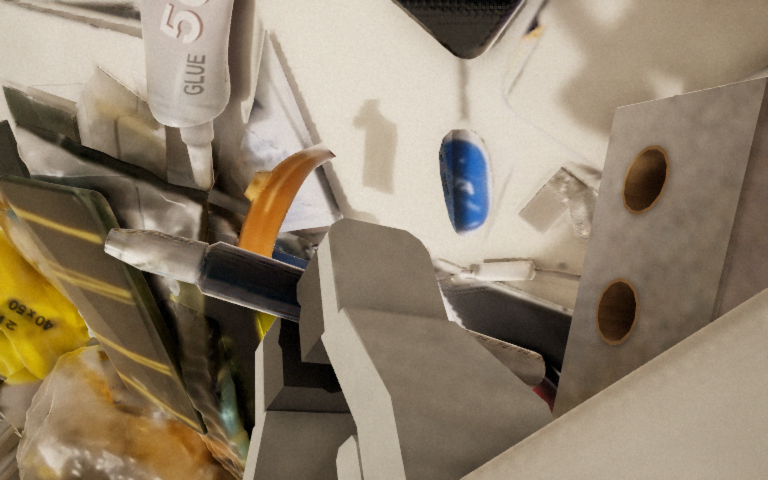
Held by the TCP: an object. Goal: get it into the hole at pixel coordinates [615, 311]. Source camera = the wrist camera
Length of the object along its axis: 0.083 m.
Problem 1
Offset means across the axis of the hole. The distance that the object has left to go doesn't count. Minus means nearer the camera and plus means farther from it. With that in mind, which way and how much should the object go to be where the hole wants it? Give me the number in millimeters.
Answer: -4 mm

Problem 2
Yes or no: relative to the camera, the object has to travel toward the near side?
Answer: Yes

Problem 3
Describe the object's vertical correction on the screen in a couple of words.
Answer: Move it up

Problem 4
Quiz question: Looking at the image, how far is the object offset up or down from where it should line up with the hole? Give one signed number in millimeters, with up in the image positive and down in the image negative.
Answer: -14 mm

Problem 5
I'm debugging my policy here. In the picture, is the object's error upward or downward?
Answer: Downward

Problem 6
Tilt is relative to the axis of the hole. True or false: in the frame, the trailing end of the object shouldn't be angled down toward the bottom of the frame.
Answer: False

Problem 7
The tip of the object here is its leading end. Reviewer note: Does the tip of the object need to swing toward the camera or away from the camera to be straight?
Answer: The tip needs to swing 10° toward the camera.

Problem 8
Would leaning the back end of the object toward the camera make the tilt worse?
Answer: Yes

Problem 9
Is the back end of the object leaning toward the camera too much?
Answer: Yes
